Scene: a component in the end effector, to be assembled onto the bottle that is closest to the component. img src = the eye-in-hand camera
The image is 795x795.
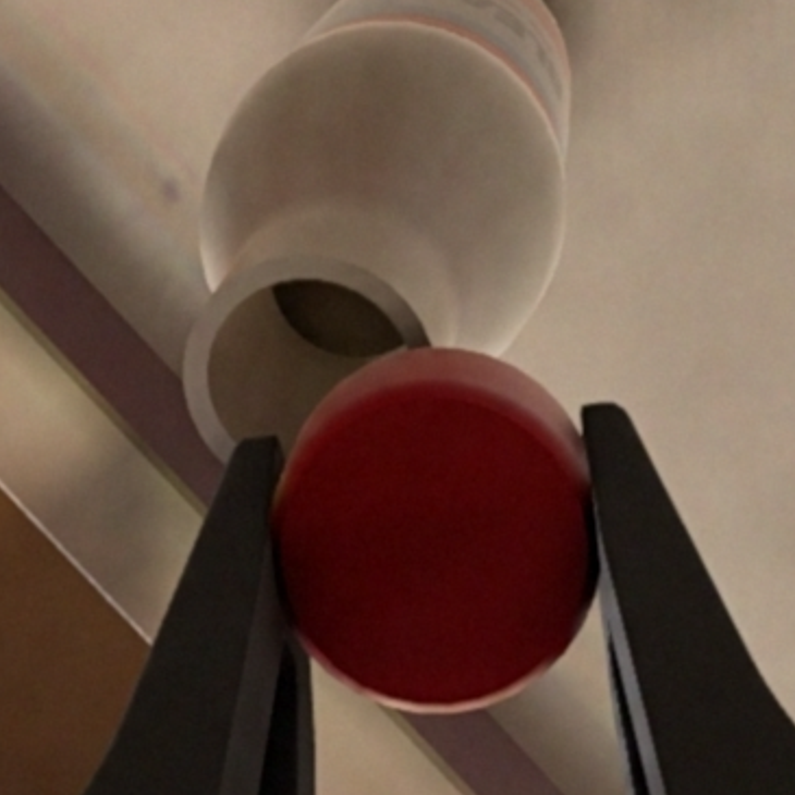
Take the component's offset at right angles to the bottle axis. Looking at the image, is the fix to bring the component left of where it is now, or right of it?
The fix is to bring it left.
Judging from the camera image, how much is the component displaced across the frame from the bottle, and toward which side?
13 mm toward the right
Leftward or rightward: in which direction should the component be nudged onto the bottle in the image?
Leftward
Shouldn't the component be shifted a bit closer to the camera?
Yes
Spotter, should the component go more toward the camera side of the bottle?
Yes
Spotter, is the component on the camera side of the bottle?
No
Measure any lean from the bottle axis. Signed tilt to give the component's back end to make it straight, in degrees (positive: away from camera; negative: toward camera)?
+10°
